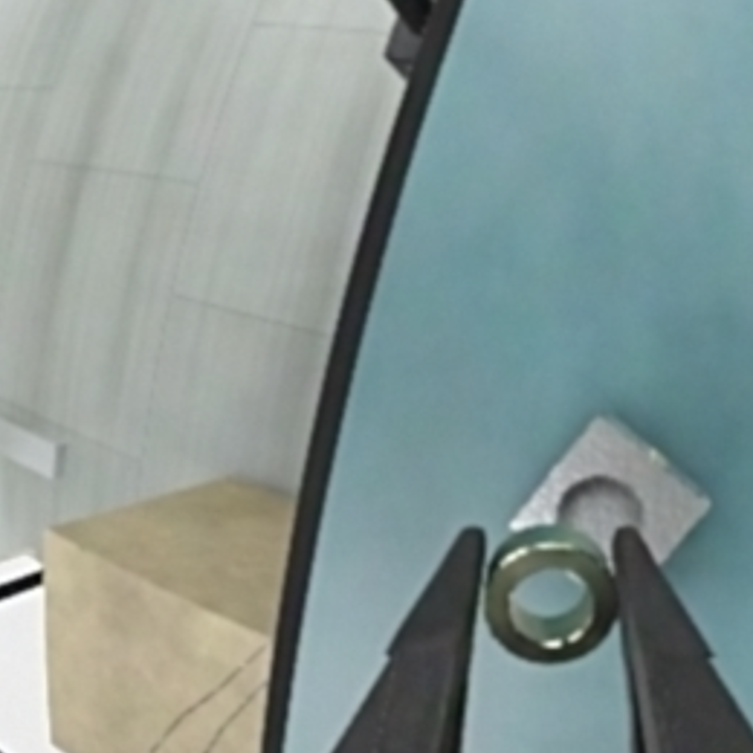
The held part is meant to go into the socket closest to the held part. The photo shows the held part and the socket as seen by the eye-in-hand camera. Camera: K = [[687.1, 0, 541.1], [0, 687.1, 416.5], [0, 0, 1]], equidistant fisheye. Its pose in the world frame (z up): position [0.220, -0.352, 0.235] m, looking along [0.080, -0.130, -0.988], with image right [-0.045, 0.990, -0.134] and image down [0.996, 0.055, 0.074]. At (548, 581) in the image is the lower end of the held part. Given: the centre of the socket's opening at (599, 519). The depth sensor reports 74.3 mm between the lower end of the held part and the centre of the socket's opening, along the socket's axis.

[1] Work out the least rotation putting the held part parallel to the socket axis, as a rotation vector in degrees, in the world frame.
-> [10, -5, 0]
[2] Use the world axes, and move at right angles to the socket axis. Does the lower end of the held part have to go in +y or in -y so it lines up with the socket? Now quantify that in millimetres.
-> +y, 6 mm
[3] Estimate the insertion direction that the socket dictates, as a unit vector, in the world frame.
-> [0.00, 0.00, -1.00]
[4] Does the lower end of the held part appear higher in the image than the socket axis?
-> yes
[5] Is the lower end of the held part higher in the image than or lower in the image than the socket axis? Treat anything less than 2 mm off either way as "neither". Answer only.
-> higher
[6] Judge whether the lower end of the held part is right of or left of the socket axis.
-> left
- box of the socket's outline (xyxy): [555, 475, 643, 562]
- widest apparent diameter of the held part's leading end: 125 px
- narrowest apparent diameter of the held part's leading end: 113 px
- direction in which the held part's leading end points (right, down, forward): [-0.03, -0.17, 0.98]
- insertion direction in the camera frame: [0.13, -0.07, 0.99]
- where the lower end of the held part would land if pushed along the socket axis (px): (578, 506)
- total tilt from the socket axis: 11°
